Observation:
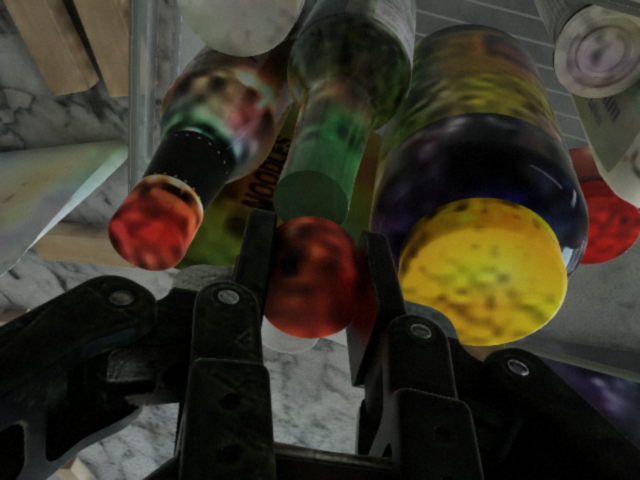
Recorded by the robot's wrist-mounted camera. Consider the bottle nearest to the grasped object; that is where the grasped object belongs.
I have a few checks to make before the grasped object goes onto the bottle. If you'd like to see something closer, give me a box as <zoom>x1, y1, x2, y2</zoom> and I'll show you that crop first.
<zoom>240, 100, 460, 320</zoom>
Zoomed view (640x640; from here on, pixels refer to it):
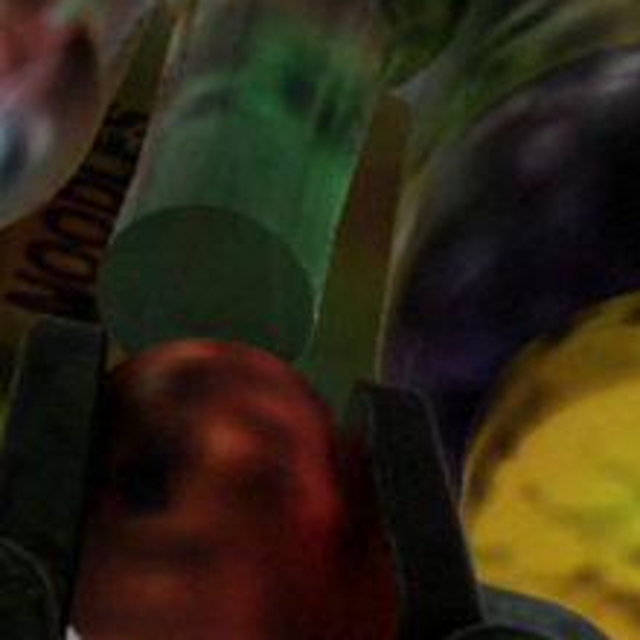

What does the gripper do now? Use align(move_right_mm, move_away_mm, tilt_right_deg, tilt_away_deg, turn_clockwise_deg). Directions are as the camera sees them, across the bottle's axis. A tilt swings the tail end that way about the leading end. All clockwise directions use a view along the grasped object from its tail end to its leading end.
align(-3.7, -5.5, -7, 7, 0)

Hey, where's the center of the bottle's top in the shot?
[205, 303]

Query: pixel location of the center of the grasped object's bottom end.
[205, 456]

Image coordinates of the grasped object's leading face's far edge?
[176, 563]

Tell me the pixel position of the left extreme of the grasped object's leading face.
[69, 429]

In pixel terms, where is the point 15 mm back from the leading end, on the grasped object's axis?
[203, 559]

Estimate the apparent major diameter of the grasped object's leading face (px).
274 px

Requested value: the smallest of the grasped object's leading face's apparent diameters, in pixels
227 px

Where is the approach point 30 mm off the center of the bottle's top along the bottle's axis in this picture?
[145, 510]

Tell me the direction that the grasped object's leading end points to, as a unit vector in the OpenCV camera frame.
[0.00, -0.54, 0.84]

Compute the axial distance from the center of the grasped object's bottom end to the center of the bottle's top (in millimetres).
15 mm

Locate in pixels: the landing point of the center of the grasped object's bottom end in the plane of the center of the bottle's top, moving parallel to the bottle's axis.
[231, 359]

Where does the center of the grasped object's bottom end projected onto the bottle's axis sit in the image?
[177, 399]
